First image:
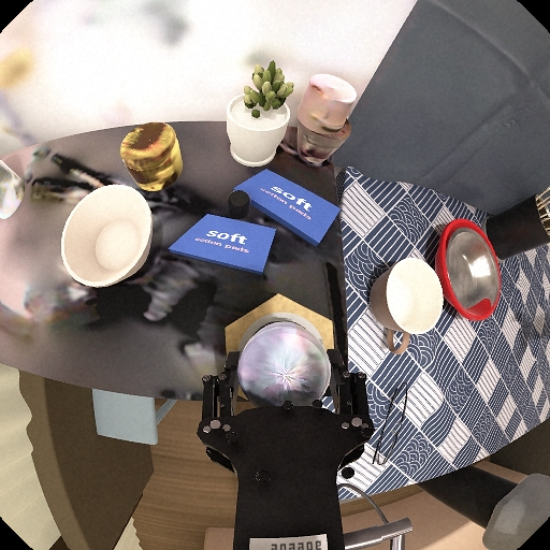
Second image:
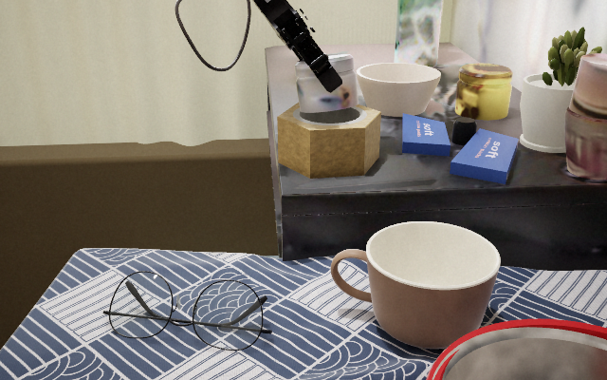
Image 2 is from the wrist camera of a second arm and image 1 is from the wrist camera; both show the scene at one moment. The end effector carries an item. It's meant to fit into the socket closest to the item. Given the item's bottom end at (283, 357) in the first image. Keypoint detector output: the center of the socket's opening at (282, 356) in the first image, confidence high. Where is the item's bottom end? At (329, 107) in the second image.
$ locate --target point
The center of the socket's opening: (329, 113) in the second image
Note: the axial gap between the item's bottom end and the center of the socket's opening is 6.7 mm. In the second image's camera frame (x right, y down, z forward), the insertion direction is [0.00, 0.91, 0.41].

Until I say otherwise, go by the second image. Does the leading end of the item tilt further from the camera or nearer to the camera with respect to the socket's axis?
Nearer
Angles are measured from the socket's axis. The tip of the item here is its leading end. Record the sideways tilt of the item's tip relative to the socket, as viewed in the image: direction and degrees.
Right, 8°
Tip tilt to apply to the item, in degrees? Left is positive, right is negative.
+8°
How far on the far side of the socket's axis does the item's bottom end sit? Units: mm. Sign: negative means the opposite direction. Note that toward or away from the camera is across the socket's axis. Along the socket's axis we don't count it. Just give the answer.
0.6
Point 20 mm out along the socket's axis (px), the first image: (287, 359)
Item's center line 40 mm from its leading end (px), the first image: (284, 371)
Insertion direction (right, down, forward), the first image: [-0.16, 0.21, 0.96]
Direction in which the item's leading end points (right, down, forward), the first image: [0.02, 0.10, 0.99]
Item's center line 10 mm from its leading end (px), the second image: (328, 97)
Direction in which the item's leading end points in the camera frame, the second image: [0.13, 0.96, 0.25]
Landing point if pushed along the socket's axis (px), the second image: (329, 113)
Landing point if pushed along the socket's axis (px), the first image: (282, 356)
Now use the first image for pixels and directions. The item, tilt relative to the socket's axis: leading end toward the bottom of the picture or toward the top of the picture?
Up
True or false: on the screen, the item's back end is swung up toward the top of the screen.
False
